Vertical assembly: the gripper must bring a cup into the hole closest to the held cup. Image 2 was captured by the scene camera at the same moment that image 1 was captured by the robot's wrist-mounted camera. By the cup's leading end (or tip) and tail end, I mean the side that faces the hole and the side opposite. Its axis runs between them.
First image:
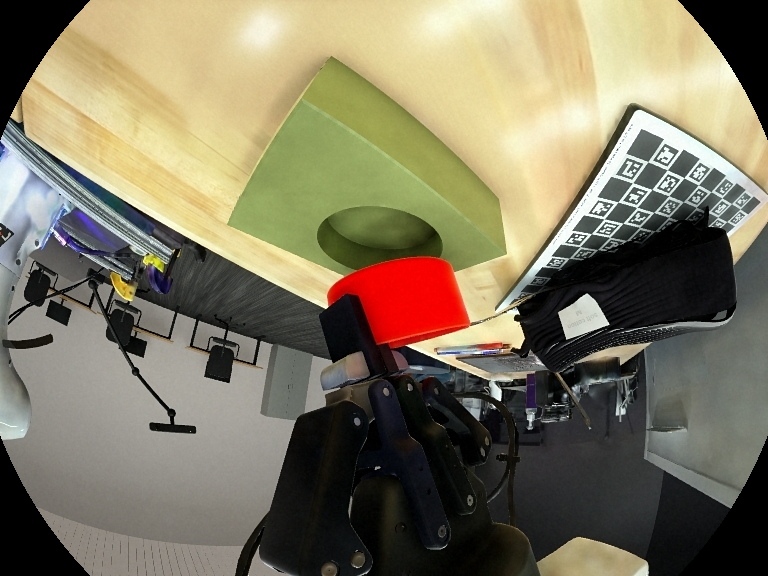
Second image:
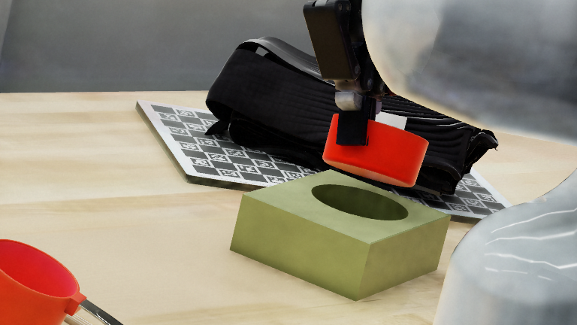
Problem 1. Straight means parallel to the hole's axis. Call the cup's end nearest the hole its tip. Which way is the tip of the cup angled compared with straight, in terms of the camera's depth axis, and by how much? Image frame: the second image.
Toward the camera, 20°
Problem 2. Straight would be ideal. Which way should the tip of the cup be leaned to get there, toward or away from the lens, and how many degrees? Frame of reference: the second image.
Away from the lens, 20°
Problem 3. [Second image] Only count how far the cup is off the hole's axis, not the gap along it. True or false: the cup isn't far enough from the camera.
False
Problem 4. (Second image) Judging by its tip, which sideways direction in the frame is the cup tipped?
Left
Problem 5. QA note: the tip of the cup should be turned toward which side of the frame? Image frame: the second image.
Right
